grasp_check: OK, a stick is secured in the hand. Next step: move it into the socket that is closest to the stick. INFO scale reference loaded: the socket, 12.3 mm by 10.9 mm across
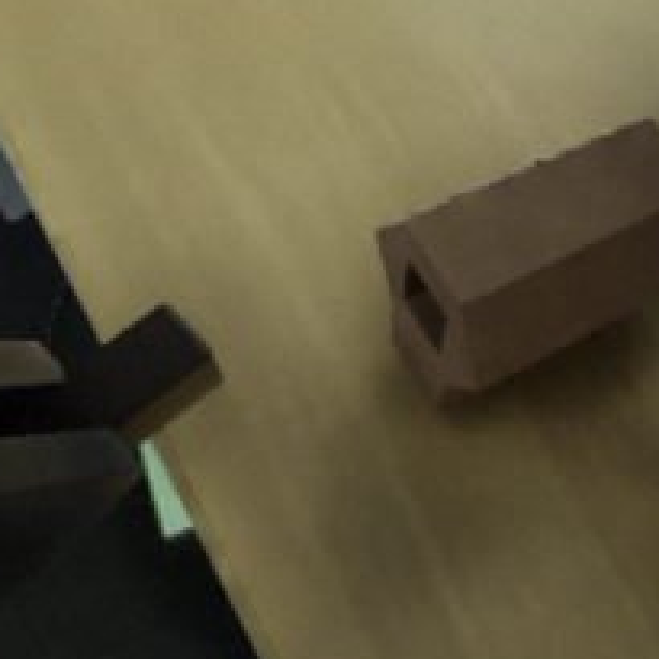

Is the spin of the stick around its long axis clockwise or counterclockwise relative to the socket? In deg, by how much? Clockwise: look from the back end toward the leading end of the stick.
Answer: clockwise, 3°
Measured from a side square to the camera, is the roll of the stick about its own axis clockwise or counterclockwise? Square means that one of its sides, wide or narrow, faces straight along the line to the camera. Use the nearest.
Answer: counterclockwise
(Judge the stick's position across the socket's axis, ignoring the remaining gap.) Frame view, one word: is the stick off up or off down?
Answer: up
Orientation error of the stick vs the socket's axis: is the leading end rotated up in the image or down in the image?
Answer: up
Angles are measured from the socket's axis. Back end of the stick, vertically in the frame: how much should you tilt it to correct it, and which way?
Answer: 14°, up
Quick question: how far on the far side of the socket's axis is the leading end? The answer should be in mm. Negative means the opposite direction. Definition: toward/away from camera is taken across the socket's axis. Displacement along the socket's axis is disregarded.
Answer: -4.0
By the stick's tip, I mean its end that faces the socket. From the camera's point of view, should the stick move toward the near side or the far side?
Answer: Toward the far side.
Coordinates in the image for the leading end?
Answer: (198, 340)
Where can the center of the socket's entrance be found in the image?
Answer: (424, 308)
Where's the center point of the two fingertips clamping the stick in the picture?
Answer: (39, 461)
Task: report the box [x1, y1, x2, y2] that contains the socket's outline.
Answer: [403, 257, 447, 356]
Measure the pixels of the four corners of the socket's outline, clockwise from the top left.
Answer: (408, 257), (447, 317), (439, 356), (403, 299)
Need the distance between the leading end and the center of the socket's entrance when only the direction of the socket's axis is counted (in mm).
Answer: 29.6 mm
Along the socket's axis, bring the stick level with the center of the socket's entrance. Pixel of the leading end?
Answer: (406, 250)
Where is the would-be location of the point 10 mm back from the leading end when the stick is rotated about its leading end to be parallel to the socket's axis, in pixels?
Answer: (117, 375)
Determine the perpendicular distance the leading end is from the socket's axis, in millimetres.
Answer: 9.5 mm
